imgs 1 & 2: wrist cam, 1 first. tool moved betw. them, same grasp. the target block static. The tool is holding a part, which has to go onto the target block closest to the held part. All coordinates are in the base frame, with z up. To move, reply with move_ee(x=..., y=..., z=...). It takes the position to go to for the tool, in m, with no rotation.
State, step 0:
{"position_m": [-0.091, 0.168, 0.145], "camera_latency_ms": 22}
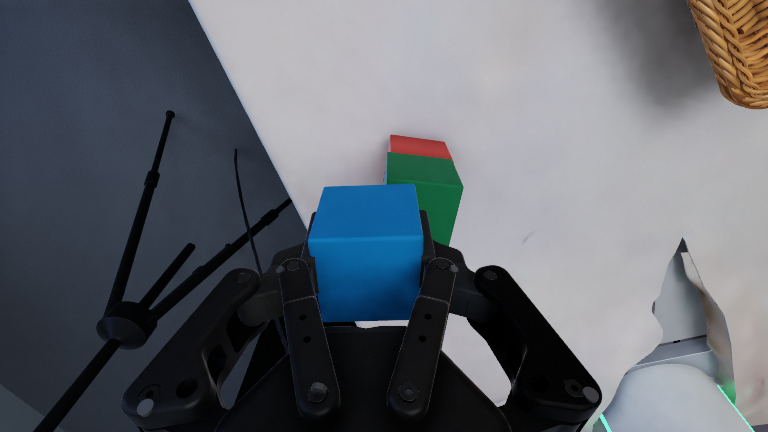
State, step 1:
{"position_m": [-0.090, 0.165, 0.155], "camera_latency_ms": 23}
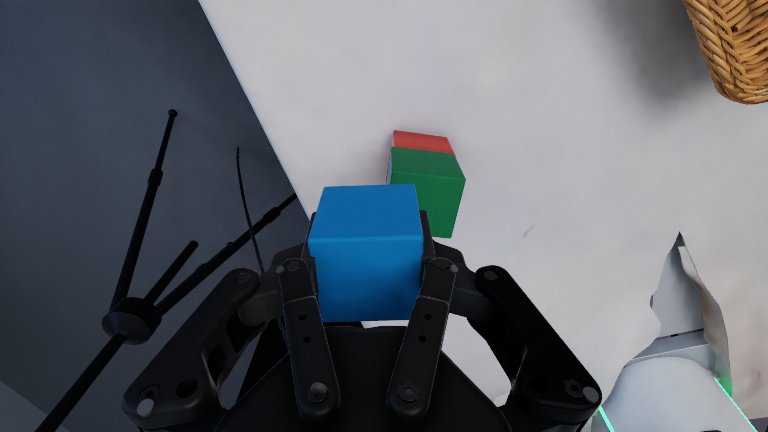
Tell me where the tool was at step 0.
[-0.091, 0.168, 0.145]
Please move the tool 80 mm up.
move_ee(x=-0.090, y=0.165, z=0.235)
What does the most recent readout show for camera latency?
23 ms
